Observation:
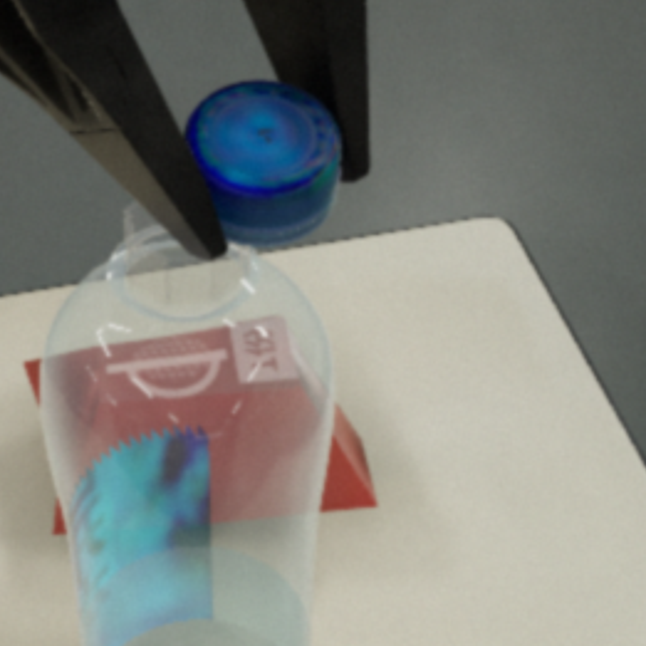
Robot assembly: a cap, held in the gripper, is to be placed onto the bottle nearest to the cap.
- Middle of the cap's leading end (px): [259, 186]
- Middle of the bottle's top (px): [185, 221]
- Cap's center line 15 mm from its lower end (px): [262, 137]
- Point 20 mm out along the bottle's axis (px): [183, 140]
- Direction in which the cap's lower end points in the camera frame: [-0.04, 0.51, 0.86]
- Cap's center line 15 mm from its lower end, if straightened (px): [260, 125]
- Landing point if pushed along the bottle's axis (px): [259, 210]

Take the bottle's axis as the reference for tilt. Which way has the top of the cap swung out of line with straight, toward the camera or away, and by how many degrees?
Toward the camera, 14°

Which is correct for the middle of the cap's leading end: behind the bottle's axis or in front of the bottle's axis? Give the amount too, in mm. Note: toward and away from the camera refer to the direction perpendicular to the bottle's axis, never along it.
Behind, 3.7 mm

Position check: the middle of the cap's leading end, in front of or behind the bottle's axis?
Behind

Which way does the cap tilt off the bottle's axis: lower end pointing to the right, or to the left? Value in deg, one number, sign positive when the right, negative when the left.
-1
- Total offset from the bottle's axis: 15.8 mm
